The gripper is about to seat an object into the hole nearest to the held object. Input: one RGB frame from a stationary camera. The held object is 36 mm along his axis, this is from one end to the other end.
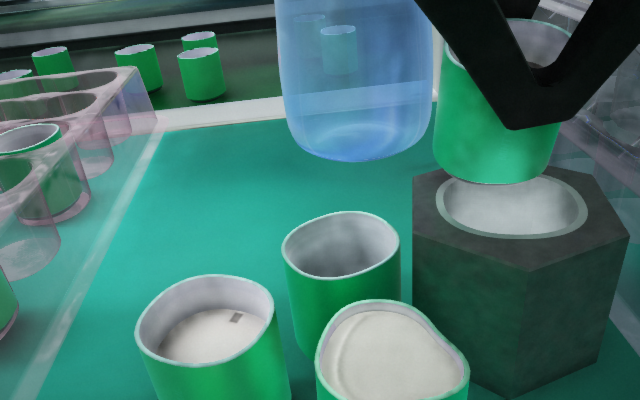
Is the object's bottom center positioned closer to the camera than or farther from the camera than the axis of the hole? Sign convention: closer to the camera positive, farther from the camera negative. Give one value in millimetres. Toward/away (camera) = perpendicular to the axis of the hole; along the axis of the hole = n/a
-16.1
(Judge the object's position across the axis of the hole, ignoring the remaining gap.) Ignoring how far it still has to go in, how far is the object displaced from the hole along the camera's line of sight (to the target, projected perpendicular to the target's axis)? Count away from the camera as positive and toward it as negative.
+16.1 mm
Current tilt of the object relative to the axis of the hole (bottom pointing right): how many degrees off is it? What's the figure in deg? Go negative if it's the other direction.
-6
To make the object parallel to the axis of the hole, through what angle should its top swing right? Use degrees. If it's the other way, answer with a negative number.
-6
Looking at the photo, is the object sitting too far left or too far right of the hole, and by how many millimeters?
Too far left, 6.5 mm
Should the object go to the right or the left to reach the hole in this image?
The right
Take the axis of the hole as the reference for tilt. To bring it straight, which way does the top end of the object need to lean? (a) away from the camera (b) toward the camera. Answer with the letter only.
a
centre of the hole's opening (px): (508, 200)
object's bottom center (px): (486, 161)
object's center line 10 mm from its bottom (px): (492, 132)
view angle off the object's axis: 50 degrees
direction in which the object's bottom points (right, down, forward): [0.07, 0.71, 0.70]
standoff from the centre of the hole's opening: 2.9 mm
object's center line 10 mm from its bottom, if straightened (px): (489, 128)
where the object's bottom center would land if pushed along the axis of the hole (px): (485, 170)
